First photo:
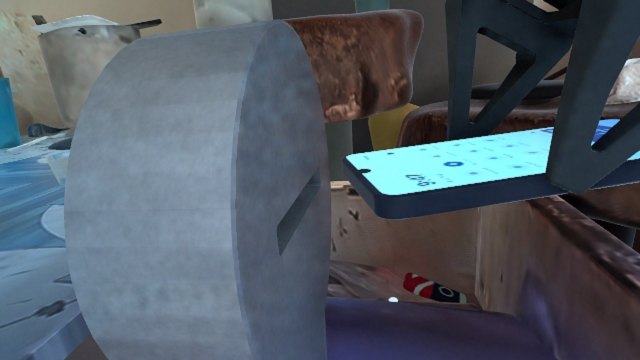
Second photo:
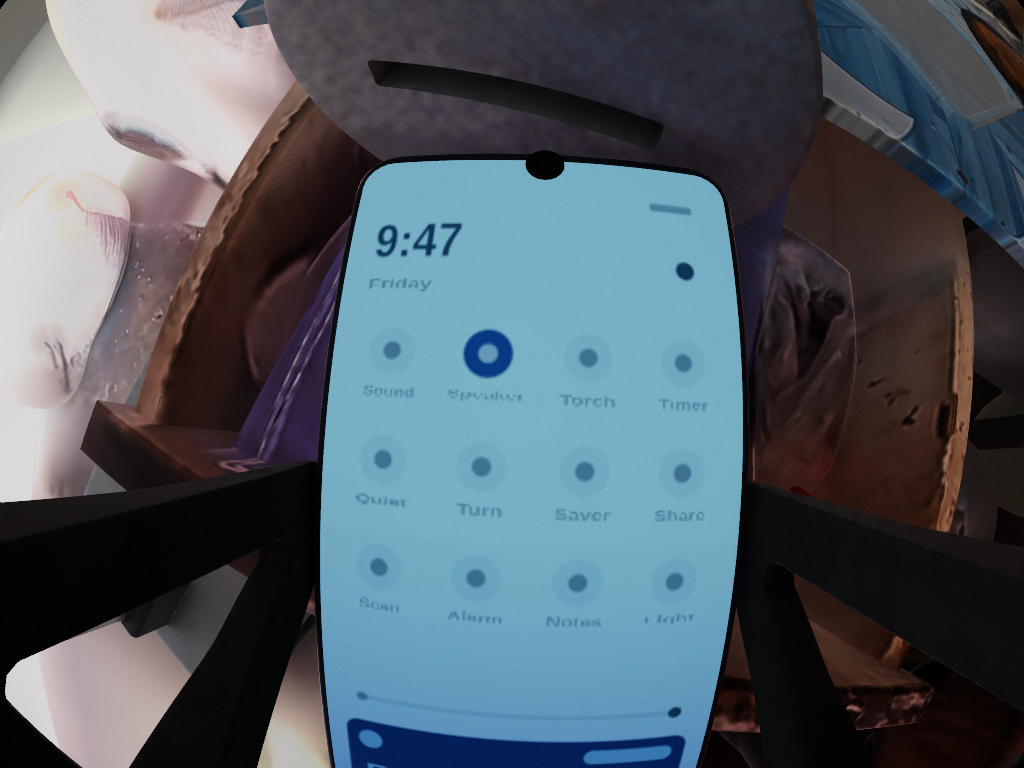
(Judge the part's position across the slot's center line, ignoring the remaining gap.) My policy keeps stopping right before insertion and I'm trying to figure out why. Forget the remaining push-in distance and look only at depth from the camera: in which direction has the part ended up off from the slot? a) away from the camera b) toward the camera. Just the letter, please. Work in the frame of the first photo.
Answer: a
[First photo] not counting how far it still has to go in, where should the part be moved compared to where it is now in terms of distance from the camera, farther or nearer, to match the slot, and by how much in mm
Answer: nearer, 14.3 mm
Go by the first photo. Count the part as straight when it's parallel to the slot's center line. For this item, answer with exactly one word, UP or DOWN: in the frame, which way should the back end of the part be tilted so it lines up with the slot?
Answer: DOWN
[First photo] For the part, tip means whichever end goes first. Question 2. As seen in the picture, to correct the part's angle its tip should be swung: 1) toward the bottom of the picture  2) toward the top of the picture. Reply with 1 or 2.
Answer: 2
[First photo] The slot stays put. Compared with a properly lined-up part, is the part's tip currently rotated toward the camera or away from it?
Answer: The tip is rotated 17.0° toward the camera.
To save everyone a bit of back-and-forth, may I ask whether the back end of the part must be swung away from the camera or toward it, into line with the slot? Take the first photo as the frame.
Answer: Toward
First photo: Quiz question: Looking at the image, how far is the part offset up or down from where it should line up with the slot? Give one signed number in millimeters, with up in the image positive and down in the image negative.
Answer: +7.2 mm
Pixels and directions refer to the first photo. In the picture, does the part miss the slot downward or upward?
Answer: It misses upward in the picture.
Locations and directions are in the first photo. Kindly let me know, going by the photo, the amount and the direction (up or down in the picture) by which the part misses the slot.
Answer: Up, 7.2 mm
